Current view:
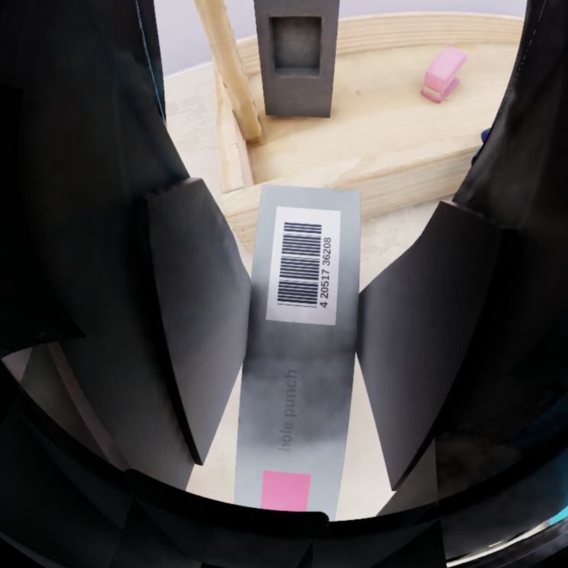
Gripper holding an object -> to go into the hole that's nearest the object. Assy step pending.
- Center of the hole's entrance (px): (295, 47)
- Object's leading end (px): (308, 214)
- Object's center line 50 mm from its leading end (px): (298, 336)
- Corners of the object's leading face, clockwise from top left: (261, 182), (361, 190), (340, 235), (272, 230)
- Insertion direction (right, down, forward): [0.09, -0.87, 0.49]
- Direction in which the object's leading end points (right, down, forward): [0.09, -0.94, 0.33]
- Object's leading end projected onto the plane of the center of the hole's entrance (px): (318, 48)
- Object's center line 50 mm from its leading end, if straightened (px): (298, 335)
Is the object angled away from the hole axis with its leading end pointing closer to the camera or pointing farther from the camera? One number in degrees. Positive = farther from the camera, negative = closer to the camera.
-9
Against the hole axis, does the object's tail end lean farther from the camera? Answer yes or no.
Yes
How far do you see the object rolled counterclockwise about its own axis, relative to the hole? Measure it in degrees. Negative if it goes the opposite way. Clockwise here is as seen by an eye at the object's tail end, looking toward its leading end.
-2
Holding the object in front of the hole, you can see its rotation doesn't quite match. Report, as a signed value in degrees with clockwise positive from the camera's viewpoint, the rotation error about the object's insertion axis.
+2 degrees
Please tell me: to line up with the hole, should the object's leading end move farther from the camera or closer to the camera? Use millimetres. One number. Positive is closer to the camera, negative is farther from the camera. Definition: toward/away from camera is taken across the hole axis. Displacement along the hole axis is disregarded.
-2
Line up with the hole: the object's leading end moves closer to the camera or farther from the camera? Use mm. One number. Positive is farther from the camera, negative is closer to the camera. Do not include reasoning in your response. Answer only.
2
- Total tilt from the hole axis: 9°
